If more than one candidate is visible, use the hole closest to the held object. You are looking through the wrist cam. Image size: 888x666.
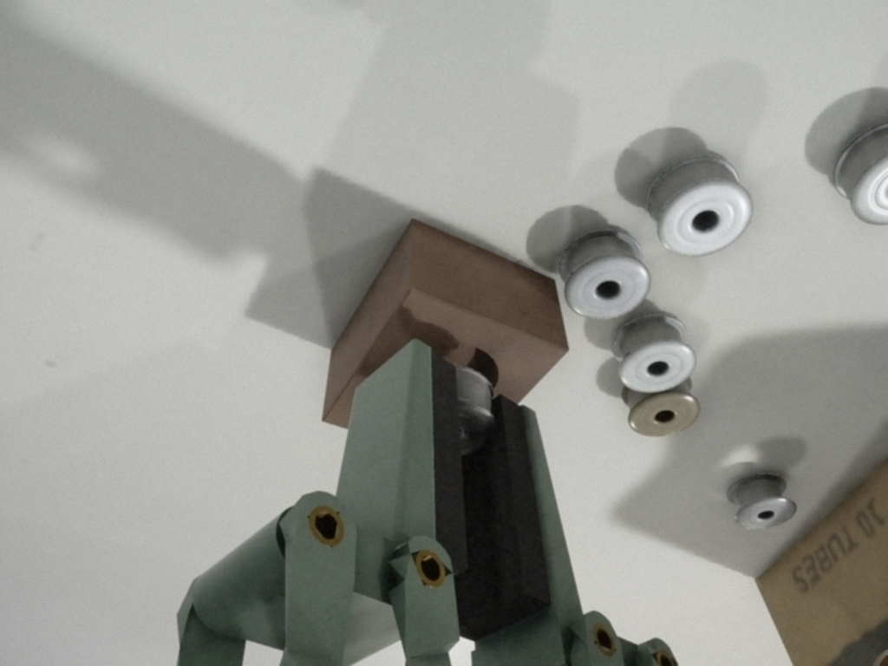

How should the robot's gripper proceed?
Move the held object 0.36 cm away from the camera. Then push it straight in.
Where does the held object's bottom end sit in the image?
(447, 393)
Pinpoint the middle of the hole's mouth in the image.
(450, 376)
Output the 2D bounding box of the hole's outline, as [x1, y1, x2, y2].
[402, 342, 498, 407]
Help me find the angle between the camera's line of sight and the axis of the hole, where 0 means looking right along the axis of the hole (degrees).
48°
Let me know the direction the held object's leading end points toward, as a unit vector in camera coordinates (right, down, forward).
[-0.02, -0.70, 0.71]
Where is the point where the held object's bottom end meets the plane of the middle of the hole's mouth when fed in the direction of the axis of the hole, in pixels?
(446, 367)
